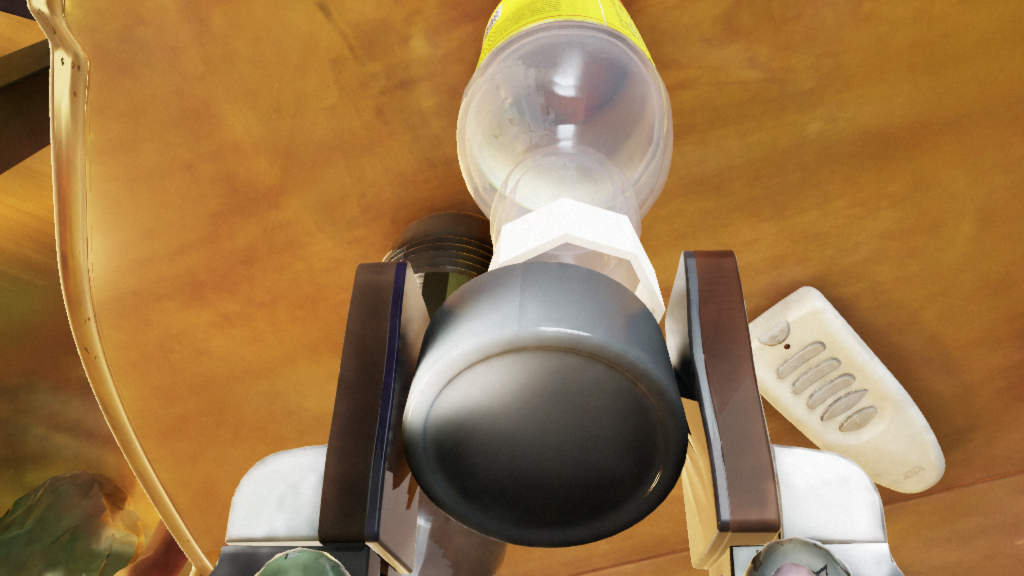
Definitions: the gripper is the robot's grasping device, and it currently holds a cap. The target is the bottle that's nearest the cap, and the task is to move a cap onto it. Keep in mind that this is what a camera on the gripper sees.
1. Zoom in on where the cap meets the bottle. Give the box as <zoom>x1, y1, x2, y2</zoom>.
<zoom>330, 160, 690, 520</zoom>
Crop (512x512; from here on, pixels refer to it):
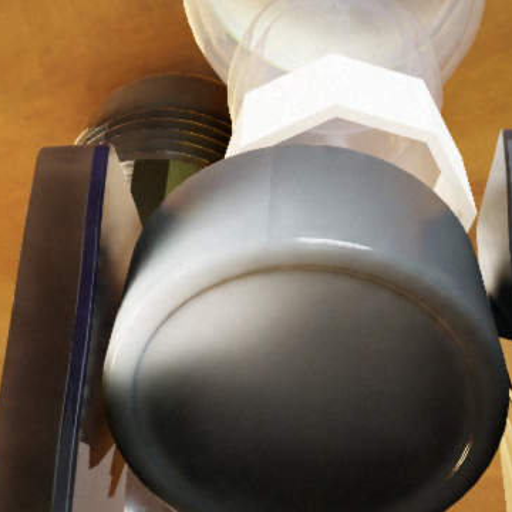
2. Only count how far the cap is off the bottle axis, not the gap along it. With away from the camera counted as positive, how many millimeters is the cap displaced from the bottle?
-2.1 mm
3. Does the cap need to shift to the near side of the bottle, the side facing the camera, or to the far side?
far
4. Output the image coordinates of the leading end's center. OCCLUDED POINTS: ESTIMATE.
(303, 294)
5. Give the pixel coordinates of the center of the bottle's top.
(342, 221)
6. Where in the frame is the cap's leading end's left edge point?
(128, 300)
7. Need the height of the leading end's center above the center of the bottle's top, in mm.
16.6 mm
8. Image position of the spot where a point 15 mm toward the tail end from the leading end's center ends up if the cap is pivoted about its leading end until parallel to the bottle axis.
(304, 395)
